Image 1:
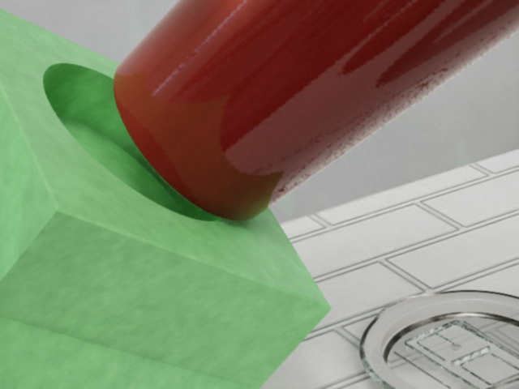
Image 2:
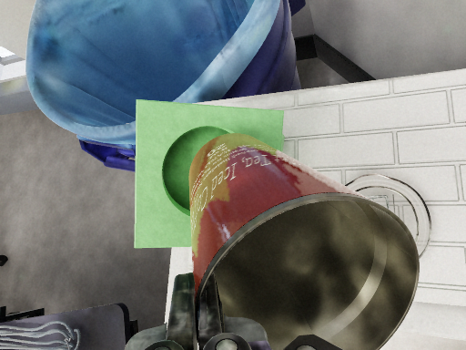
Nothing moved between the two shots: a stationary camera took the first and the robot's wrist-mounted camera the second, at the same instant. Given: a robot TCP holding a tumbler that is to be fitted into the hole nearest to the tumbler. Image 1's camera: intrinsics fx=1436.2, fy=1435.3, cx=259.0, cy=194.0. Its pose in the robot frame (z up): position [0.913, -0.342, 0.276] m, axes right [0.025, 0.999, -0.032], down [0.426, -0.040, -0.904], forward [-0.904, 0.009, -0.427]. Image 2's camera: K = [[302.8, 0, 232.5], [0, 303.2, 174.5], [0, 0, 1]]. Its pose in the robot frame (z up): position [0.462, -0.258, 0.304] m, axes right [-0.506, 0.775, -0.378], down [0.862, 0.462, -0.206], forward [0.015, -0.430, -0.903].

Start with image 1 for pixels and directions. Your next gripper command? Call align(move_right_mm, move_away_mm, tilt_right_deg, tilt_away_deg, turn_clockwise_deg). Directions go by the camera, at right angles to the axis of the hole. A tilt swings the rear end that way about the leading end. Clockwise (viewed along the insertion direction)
align(-12.6, -10.8, -8, 8, 0)
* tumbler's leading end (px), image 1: [188, 139]
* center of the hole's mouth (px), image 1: [139, 140]
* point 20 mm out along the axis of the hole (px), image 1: [175, 95]
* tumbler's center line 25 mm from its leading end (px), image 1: [239, 94]
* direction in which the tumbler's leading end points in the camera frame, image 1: [-0.69, 0.57, 0.43]
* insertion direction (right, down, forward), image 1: [-0.62, 0.72, 0.32]
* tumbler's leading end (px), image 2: [232, 175]
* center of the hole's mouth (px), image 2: [210, 173]
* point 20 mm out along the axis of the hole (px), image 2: [214, 177]
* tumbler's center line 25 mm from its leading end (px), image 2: [239, 187]
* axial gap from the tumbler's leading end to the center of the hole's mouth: 7 mm
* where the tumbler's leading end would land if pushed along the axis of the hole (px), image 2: [230, 174]
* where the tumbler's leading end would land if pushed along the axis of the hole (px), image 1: [175, 155]

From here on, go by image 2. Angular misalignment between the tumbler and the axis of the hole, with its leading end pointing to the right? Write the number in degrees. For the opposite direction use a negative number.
-1

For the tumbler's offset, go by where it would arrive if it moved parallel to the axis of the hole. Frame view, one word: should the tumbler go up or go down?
up

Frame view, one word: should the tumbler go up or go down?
up
